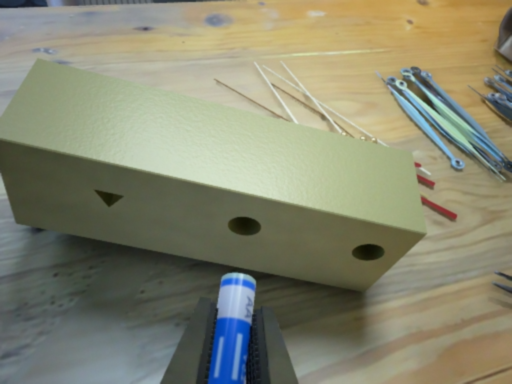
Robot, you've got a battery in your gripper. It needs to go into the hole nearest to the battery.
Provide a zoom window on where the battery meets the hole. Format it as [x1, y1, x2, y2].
[100, 114, 370, 384]
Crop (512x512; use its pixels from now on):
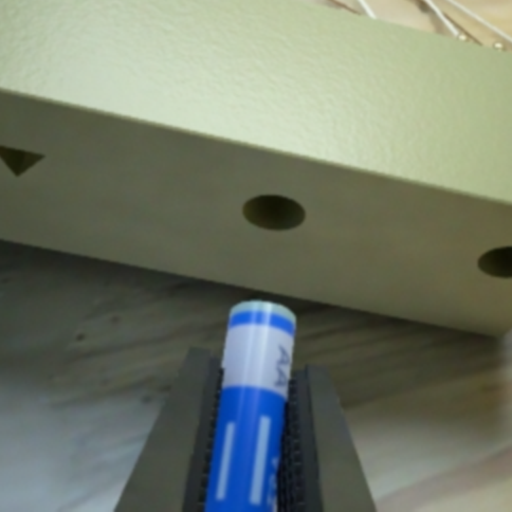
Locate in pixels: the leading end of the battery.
(263, 313)
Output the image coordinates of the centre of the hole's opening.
(273, 213)
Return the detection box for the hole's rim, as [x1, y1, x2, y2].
[242, 194, 305, 230]
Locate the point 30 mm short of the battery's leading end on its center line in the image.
(244, 458)
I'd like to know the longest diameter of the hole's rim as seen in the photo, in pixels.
64 px
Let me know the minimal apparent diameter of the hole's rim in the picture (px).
35 px
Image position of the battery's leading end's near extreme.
(265, 300)
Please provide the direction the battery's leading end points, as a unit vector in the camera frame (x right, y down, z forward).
[0.11, -0.82, 0.56]
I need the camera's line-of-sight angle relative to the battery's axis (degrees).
67°
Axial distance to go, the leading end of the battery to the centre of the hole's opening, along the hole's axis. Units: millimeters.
26.0 mm
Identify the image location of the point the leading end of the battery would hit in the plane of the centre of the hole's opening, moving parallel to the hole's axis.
(275, 212)
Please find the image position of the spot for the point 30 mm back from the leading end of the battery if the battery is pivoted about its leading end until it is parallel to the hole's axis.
(247, 455)
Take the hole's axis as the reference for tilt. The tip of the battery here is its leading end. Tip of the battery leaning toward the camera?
Yes
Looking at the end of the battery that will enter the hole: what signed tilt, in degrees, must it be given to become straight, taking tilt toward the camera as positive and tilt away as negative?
-4°
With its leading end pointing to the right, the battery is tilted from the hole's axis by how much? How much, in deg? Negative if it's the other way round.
1
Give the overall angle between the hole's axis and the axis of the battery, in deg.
4°
